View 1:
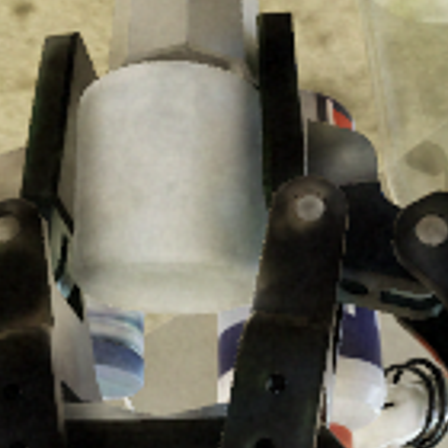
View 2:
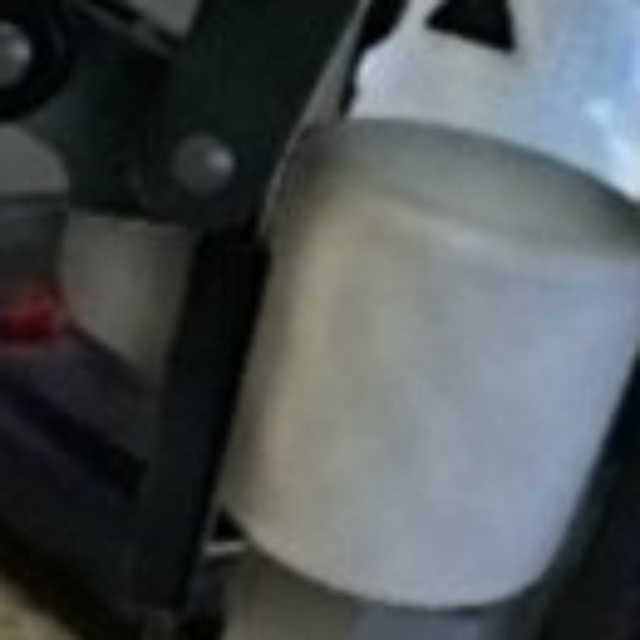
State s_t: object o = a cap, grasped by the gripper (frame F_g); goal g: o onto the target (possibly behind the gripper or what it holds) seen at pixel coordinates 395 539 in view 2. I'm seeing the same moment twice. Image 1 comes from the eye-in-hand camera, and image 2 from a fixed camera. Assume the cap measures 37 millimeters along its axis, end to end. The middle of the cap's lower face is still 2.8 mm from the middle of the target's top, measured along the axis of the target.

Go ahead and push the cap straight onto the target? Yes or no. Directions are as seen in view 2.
No. Tilt the cap's tail end 8 degrees to the far side, pivoting on its leading end. Shift the cap 2.1 mm right. Then guide it straight on.
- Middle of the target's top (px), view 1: (184,94)
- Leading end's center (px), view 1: (172,105)
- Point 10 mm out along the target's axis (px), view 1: (183,137)
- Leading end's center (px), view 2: (383,508)
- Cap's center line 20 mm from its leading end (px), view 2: (435,336)
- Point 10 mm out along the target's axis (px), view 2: (422,453)
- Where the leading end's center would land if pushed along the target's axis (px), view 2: (376,533)
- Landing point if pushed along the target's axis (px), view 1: (173,93)
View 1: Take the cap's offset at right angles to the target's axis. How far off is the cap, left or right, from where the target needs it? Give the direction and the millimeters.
2.1 mm left
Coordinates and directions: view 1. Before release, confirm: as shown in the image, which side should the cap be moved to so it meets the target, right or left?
Right
